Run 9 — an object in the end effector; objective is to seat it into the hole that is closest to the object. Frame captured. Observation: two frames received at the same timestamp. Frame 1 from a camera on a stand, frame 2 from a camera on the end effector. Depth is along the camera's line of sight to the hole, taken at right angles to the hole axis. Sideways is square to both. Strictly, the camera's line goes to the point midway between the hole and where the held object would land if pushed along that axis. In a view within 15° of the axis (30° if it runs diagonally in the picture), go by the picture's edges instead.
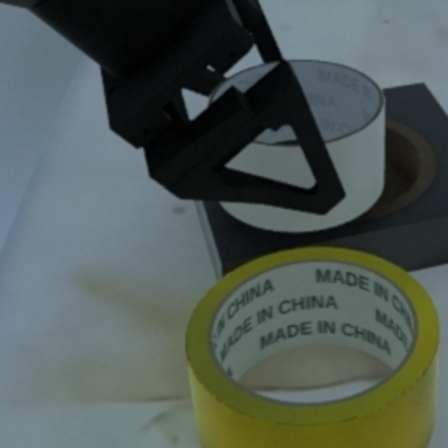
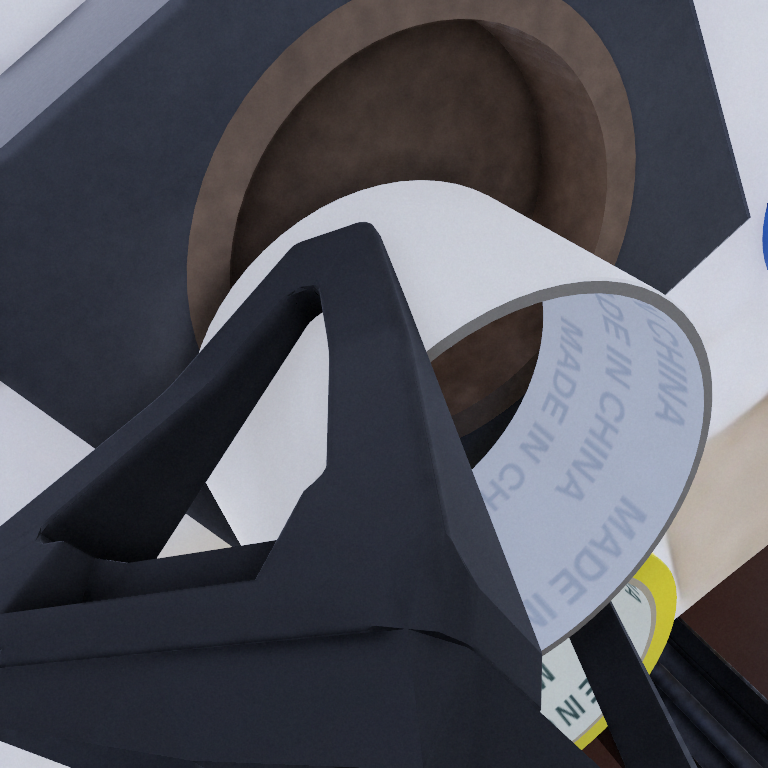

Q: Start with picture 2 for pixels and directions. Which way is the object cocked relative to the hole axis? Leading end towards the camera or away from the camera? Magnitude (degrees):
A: 0.7 degrees away
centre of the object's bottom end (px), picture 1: (300, 181)
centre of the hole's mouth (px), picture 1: (339, 162)
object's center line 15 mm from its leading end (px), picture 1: (299, 155)
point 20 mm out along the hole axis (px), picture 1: (338, 129)
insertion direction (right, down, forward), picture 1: [-0.03, 0.85, 0.53]
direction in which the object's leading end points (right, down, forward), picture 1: [-0.03, 0.85, 0.52]
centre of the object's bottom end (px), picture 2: (387, 379)
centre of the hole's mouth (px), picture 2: (436, 250)
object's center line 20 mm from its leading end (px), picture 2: (439, 431)
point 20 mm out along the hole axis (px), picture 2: (496, 293)
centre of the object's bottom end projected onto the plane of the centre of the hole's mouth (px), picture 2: (380, 372)
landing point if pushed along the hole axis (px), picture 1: (300, 186)

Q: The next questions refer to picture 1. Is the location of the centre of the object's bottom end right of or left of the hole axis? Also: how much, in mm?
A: 19.3 mm left
